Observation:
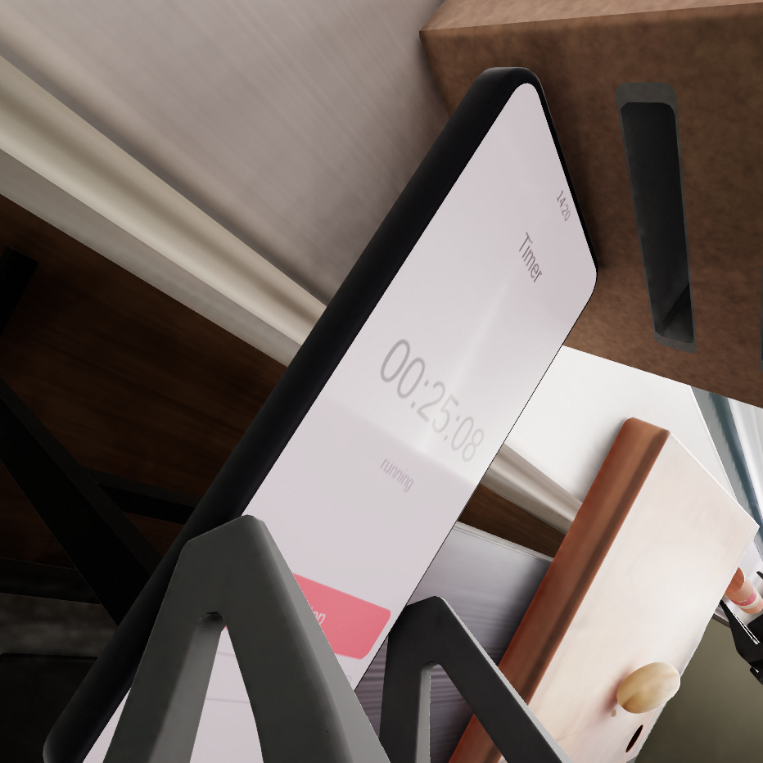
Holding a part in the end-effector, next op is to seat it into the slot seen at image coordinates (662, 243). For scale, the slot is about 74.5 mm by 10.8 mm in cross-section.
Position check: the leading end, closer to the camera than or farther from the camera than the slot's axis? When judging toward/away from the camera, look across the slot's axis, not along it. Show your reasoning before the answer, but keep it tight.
Leading end at (558, 181), slot at (662, 243)
Gap along the axis ≈ 4.8 mm
Pushed straight in, it lands at (569, 166)
Its miss has a component of 14.4 px closer to the camera
Scale that way ≈ 2.98 px/mm
Offset = 14.4 / 2.98 = 4.8 mm
=> Closer
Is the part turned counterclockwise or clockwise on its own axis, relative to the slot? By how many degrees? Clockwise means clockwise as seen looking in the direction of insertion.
Clockwise, 2°
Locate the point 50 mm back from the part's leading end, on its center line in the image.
(447, 359)
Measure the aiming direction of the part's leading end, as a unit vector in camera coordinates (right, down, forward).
[0.53, -0.84, 0.10]
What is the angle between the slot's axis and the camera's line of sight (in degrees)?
53°
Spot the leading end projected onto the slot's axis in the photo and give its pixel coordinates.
(652, 257)
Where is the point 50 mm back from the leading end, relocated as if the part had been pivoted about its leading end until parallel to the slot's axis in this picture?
(433, 343)
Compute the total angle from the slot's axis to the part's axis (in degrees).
7°
